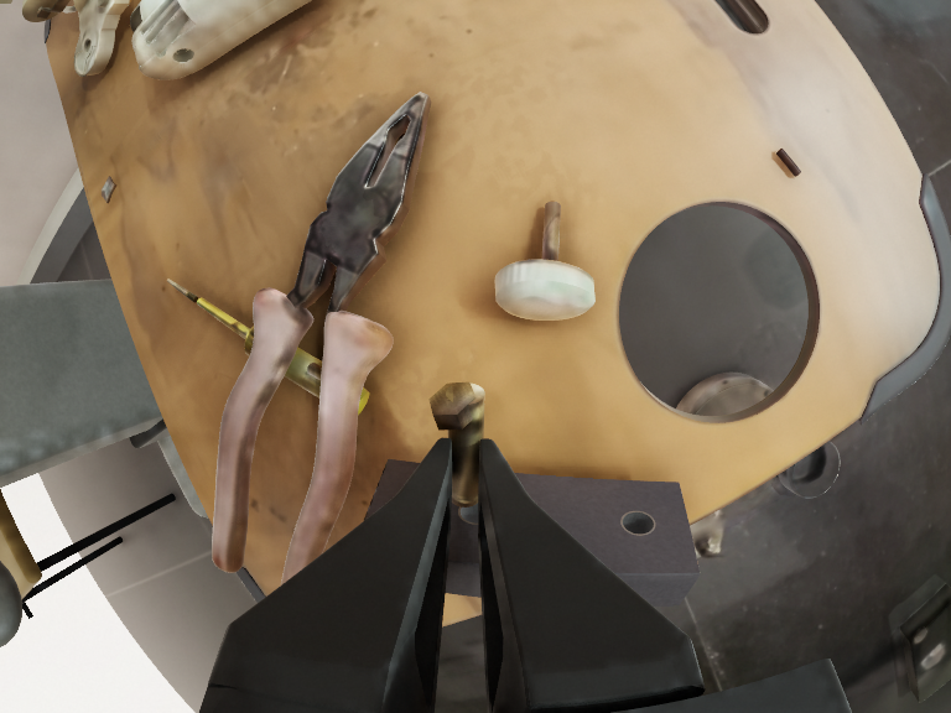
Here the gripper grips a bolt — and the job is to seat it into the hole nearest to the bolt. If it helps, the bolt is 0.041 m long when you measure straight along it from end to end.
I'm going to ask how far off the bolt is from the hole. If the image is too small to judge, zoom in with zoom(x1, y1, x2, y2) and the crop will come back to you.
zoom(350, 370, 530, 550)
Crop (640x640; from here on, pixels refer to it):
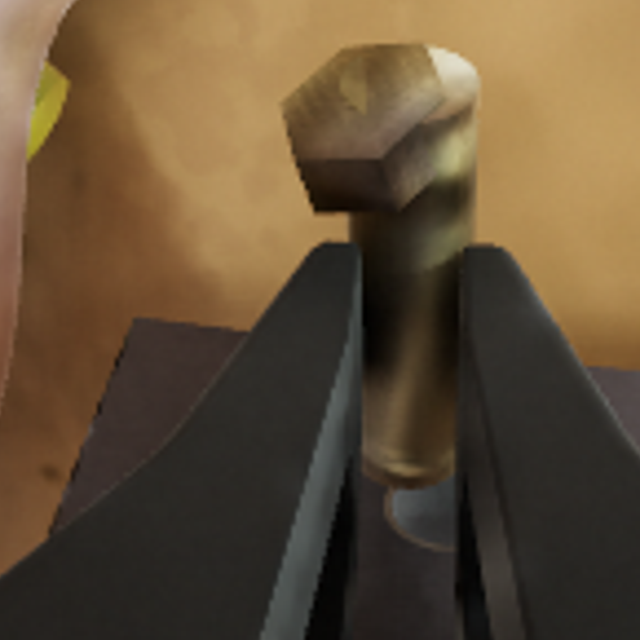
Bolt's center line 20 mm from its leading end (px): (404, 294)
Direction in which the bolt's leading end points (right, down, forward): [0.00, 0.81, 0.59]
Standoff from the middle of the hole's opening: 0.0087 m
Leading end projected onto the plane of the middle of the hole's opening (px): (409, 525)
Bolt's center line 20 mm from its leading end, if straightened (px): (405, 279)

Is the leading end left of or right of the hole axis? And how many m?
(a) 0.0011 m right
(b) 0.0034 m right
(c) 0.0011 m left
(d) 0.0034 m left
d

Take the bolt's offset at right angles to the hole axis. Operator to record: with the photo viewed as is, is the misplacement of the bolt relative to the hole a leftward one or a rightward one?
Leftward

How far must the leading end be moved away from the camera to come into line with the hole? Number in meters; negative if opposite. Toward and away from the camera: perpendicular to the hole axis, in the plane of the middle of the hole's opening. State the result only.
0.0021

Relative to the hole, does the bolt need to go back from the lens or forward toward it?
Back from the lens, 2.1 mm.

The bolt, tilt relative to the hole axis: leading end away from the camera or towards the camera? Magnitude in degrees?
4 degrees away
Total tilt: 4 degrees
